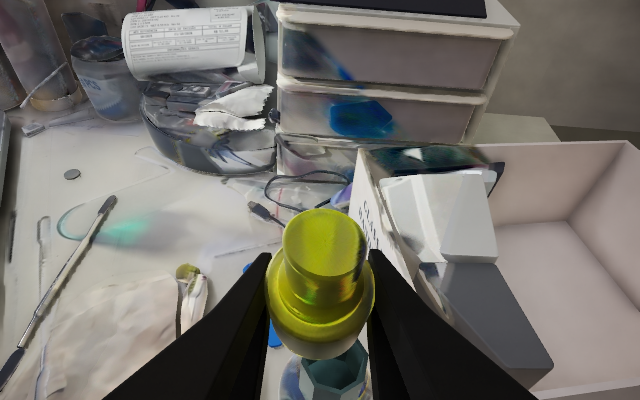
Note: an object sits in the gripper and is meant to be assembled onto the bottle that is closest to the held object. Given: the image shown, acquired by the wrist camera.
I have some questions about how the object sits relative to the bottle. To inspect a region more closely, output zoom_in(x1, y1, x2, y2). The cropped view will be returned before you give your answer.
zoom_in(130, 60, 470, 400)
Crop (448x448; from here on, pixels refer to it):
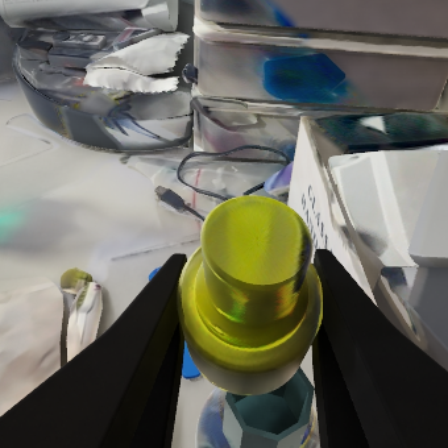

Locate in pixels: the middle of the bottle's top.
(270, 393)

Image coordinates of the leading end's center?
(246, 329)

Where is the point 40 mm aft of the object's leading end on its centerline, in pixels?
(254, 262)

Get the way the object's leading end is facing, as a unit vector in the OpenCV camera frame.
[-0.04, 0.52, 0.86]

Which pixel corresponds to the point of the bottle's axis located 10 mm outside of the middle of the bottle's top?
(274, 376)

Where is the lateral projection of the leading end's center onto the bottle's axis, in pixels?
(282, 344)

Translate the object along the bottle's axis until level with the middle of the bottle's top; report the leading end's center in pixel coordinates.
(240, 379)

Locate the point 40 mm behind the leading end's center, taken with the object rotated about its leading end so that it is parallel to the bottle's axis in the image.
(261, 212)

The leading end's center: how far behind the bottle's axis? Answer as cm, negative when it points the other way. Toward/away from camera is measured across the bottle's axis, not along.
0.20

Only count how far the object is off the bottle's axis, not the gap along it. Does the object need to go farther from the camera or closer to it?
Closer to the camera, by 2.0 mm.

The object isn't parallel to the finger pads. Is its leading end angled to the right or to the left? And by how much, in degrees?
left, 1 degree

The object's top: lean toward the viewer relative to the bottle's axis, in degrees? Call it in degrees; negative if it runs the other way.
15

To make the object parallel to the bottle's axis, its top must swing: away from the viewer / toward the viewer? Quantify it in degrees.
away, 15 degrees
